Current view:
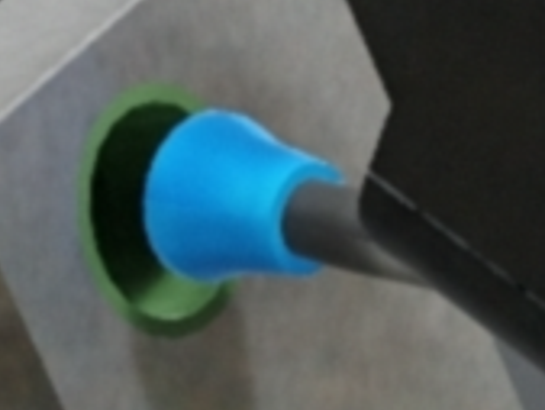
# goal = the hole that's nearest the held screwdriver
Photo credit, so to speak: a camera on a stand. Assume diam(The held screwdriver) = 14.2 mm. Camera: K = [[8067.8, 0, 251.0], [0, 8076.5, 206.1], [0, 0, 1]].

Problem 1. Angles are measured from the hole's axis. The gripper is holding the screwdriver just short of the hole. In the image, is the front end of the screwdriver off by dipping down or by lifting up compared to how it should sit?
up

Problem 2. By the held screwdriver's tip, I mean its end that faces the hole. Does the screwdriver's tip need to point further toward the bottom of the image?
Yes

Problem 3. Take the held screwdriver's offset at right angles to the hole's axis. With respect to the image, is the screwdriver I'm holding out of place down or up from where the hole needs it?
up

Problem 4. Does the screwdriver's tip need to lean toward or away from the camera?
It needs to lean toward the camera.

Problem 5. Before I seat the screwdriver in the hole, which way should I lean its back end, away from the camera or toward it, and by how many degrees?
Away from the camera, by 4 degrees.

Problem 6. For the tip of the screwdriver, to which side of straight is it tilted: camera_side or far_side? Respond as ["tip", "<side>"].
["tip", "far_side"]

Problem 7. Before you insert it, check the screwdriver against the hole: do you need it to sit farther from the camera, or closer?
Farther
